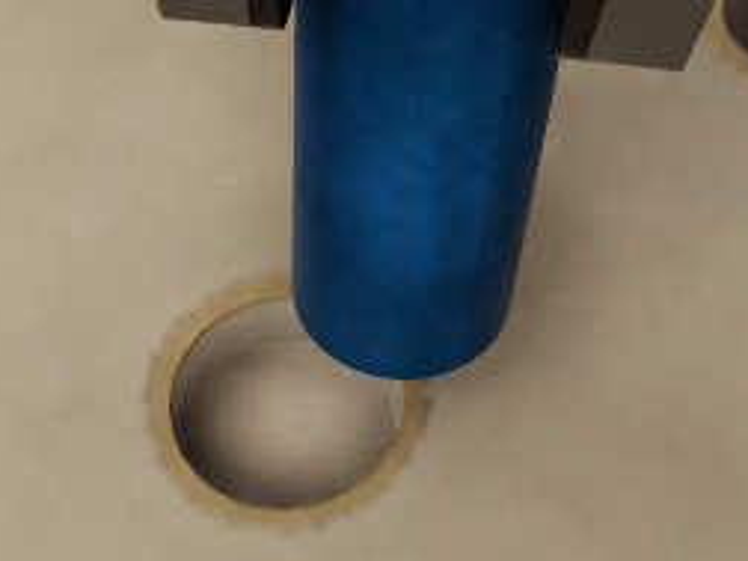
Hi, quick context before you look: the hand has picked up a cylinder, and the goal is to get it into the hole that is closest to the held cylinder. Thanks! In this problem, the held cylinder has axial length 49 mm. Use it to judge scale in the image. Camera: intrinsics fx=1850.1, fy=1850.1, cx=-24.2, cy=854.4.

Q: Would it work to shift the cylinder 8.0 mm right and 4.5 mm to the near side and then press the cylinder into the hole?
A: Not yet. That move goes the wrong way. Swing the cylinder's top 7° to the near side, pivoting on its leading end. Move the cylinder 8.0 mm left and 4.5 mm to the near side. Then guide it straight in.
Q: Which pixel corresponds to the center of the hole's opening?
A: [285, 399]
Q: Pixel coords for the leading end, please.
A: [400, 293]
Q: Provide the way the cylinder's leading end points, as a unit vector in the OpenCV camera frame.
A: [0.15, 0.31, 0.94]
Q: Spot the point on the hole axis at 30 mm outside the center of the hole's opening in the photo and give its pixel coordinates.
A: [286, 193]
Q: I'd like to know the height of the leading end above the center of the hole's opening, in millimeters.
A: 8.8 mm
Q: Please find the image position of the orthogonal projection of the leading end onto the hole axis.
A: [285, 348]
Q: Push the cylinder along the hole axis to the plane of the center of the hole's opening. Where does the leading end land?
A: [393, 348]
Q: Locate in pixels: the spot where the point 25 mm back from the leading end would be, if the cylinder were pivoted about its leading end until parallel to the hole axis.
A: [425, 91]
